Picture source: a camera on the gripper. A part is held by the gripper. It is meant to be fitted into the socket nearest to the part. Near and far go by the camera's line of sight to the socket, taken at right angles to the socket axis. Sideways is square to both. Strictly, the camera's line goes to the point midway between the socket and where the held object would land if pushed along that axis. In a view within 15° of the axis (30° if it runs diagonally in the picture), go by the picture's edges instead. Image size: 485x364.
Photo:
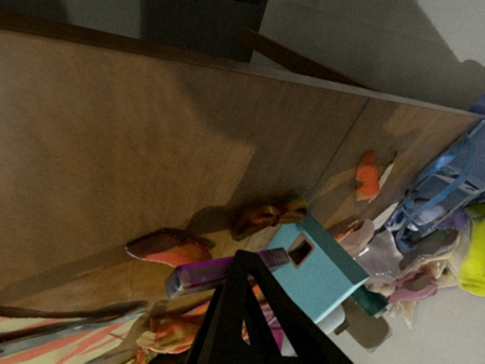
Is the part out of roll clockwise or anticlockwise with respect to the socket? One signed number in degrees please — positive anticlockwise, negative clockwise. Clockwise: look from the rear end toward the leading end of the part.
-13
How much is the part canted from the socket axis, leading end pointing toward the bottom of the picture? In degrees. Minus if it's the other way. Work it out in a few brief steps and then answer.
Leading end at (279, 260)
50 mm back along its center line: (222, 272)
If it were straight, that would be at (224, 275)
The difference has a component of 3.2 px toward the top of the picture
At about 1.77 px/mm, that's 3.2 / 1.77 = 1.8 mm
Its rear end leans asin(1.8 / 50) = 2° that way, so its leading end points toward the bottom of the picture
=> 2
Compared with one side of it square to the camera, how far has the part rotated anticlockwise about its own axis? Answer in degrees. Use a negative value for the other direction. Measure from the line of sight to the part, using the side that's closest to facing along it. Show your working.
Across its leading end, its midline runs from (275, 252) to (282, 267)
Square to the camera, that would run from (277, 251) to (281, 268)
So it's rolled about 16° anticlockwise
=> 16
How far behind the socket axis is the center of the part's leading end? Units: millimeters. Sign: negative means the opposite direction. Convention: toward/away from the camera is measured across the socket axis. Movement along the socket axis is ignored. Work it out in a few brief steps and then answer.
Leading end at (279, 260), socket at (299, 250)
Gap along the axis ≈ 29.7 mm
Pushed straight in, it lands at (302, 253)
Its miss has a component of 2.7 px toward the viewer
Scale that way ≈ 0.96 px/mm
Offset = 2.7 / 0.96 = 2.8 mm
=> -2.8
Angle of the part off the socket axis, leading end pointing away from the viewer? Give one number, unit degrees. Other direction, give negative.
-1
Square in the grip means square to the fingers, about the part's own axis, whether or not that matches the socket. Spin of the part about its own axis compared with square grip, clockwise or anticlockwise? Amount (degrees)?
11° clockwise
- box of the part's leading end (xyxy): [268, 246, 290, 271]
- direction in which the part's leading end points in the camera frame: [0.78, 0.06, 0.62]
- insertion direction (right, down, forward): [0.76, 0.04, 0.64]
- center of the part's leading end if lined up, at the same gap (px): (275, 256)
